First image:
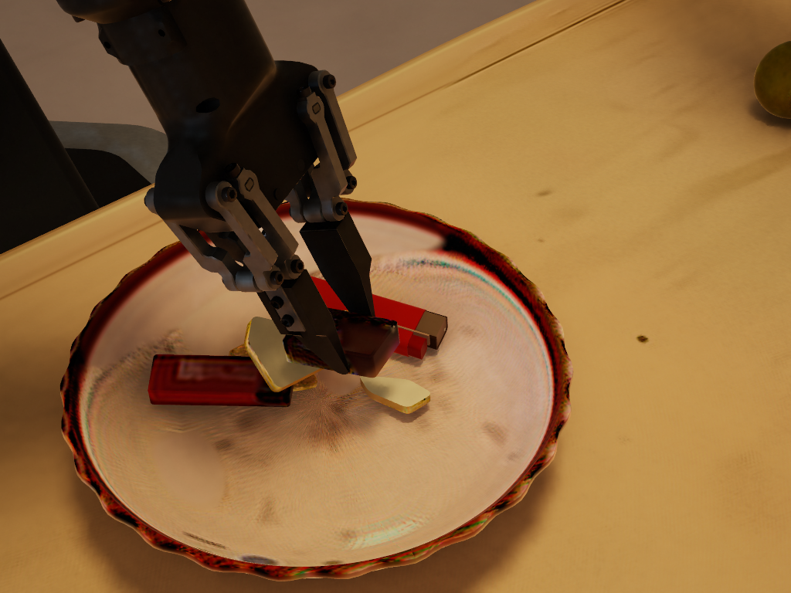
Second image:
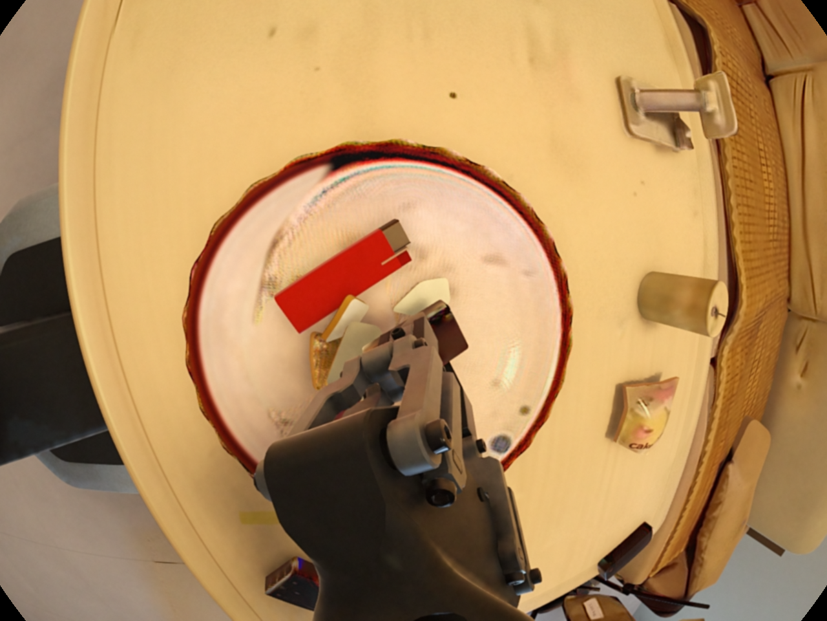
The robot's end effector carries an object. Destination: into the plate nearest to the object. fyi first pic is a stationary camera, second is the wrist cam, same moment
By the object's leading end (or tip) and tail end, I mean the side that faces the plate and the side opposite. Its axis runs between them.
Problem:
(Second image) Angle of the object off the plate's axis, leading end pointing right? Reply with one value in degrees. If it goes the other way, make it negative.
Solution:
6

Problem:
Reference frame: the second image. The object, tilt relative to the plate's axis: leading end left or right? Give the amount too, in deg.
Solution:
6 degrees right

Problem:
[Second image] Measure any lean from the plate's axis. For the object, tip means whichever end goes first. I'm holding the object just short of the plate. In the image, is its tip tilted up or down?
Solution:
Up

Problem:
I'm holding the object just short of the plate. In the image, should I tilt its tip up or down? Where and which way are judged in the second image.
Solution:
Down

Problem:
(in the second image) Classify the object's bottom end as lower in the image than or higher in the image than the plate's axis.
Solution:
Higher
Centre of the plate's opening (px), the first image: (318, 357)
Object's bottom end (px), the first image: (340, 350)
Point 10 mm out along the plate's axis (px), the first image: (317, 341)
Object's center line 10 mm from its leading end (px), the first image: (337, 334)
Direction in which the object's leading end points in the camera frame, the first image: [0.11, 0.78, 0.61]
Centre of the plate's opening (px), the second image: (403, 358)
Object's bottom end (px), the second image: (415, 344)
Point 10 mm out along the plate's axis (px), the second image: (407, 364)
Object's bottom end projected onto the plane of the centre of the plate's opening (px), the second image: (413, 342)
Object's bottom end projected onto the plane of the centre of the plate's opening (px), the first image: (341, 357)

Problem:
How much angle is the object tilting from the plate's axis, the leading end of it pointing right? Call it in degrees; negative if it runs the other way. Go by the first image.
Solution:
5

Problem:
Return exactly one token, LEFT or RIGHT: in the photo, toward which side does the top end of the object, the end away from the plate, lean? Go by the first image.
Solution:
LEFT
